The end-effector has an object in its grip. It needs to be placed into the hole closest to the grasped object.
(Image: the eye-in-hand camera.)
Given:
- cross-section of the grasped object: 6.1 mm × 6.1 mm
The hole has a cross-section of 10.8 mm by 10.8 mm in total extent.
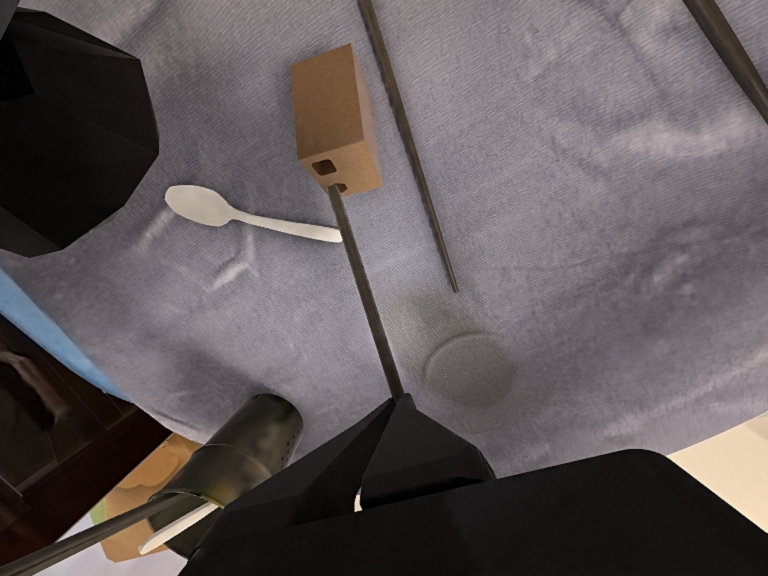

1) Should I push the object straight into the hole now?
Not yet. Swing the object's rear end 10 degrees left and 2 degrees to the far side, pivoting on its leading end. Roll it 10 degrees counterclockwise, as seen from its rear end. Shift the object 2.9 mm left and 3.5 mm to the near side. Then push it straight in.

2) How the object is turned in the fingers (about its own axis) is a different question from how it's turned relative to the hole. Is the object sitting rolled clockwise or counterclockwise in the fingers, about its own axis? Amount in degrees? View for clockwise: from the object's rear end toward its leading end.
Hard to tell from this view: probably between 26 degrees clockwise and 4 degrees counterclockwise. I'd look again from closer, or from another side.

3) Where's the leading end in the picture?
[332, 186]

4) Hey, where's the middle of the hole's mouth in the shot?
[324, 167]

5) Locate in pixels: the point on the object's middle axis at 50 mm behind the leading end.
[359, 272]

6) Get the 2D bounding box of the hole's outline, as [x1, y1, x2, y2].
[310, 158, 338, 176]

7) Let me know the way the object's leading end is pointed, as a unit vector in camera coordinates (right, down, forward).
[-0.31, -0.93, 0.17]

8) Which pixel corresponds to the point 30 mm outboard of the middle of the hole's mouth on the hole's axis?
[329, 220]

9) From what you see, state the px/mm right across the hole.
1.9

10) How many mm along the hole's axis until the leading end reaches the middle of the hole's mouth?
9.0 mm

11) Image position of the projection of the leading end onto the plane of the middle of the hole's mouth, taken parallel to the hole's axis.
[330, 172]
